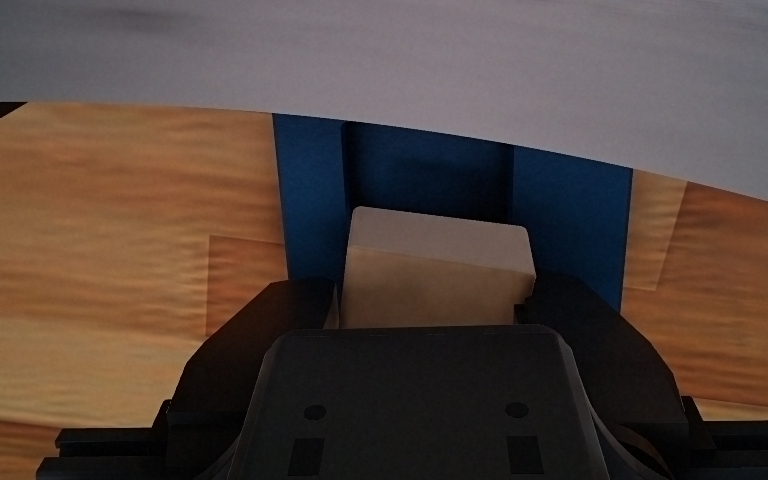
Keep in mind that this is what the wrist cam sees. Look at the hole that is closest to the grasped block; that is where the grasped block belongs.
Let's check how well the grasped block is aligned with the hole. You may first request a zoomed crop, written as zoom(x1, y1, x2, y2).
zoom(190, 80, 560, 450)
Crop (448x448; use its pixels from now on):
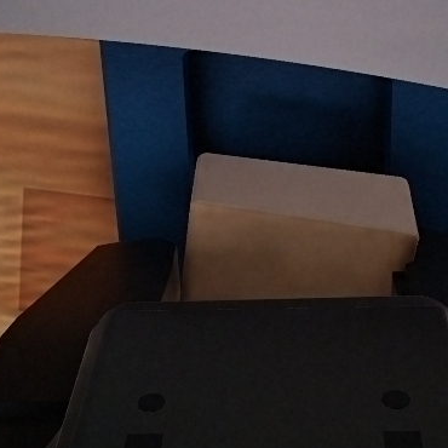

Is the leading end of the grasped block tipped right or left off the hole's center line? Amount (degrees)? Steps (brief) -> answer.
Leading end at [288, 249]
10 mm back along its center line: [289, 290]
If it were straight, that would be at [289, 283]
The difference has a component of 1.0 px left
At about 7.25 px/mm, that's 1.0 / 7.25 = 0.1 mm
Its back end leans asin(0.1 / 10) = 1° that way, so its leading end points right
=> Right, 1°

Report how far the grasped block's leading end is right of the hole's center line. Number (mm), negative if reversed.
-0.5

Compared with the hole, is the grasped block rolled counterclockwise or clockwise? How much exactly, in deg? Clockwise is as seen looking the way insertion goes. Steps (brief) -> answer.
Across its leading end, its midline runs from [188, 236] to [388, 261]
Matched to the hole, that would run from [188, 250] to [390, 247]
So it's rolled about 9° clockwise
=> Clockwise, 9°

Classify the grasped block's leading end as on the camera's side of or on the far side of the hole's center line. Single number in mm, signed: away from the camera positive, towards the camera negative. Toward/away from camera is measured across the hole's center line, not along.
10.4

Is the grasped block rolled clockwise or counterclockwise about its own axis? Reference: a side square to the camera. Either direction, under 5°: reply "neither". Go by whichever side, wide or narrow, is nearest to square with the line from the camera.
Clockwise

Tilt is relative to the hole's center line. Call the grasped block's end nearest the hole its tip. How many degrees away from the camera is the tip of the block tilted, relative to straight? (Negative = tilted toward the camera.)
-7°

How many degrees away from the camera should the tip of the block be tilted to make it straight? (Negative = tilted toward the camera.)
7°

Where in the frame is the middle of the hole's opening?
[288, 145]

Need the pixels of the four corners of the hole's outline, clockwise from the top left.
[181, 50], [393, 44], [388, 233], [193, 236]

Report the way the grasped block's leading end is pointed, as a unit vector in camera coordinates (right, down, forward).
[0.04, -0.52, 0.85]

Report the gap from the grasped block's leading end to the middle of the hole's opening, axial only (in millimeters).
14.7 mm

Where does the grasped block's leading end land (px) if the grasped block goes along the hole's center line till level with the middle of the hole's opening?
[287, 205]
